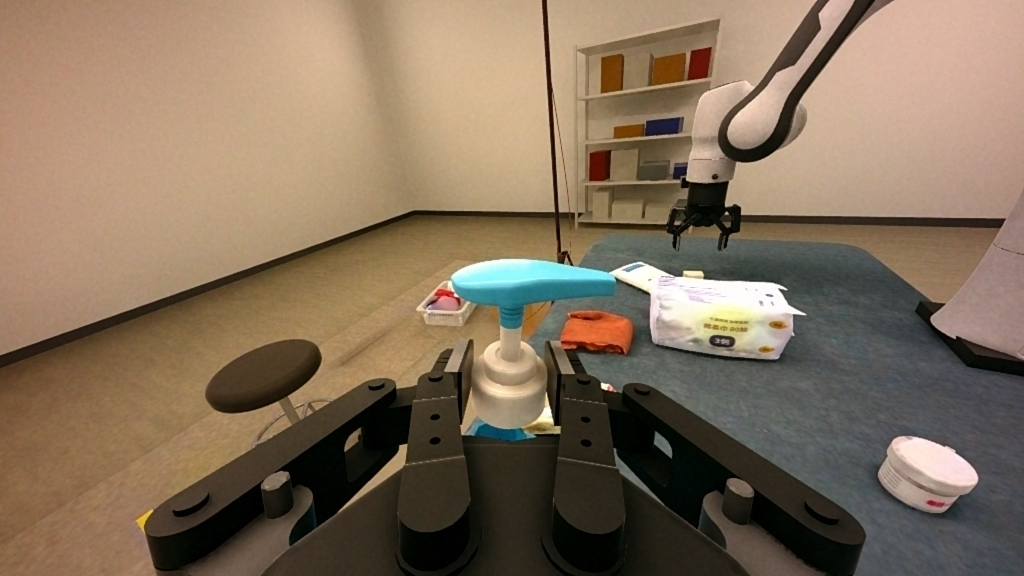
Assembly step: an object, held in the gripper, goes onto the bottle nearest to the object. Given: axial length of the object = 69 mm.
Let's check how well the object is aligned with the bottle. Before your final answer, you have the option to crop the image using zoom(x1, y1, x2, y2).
zoom(400, 280, 690, 570)
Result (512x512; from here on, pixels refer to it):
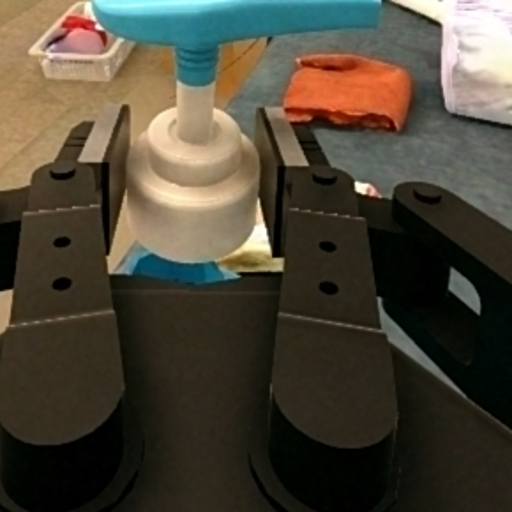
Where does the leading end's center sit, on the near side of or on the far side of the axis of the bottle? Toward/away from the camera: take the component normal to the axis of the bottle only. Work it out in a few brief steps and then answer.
Leading end at [191, 209], bottle at [171, 282]
Gap along the axis ≈ 23.0 mm
Pushed straight on, it lands at [199, 267]
Its miss has a component of 8.8 px to the far side
Scale that way ≈ 2.93 px/mm
Offset = 8.8 / 2.93 = 3.0 mm
Answer: Far side
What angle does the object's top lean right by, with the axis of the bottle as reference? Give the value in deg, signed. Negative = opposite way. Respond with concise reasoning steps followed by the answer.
Leading end at [191, 209]
50 mm back along its center line: [197, 50]
If it were straight, that would be at [170, 52]
The difference has a component of 26.7 px right
At about 4.24 px/mm, that's 26.7 / 4.24 = 6.3 mm
Its top leans asin(6.3 / 50) = 7° that way, so its leading end points left
Answer: 7
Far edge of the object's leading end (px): [183, 166]
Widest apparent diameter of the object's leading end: 130 px
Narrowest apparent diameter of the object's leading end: 97 px
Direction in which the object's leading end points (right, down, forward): [-0.03, 0.90, 0.43]
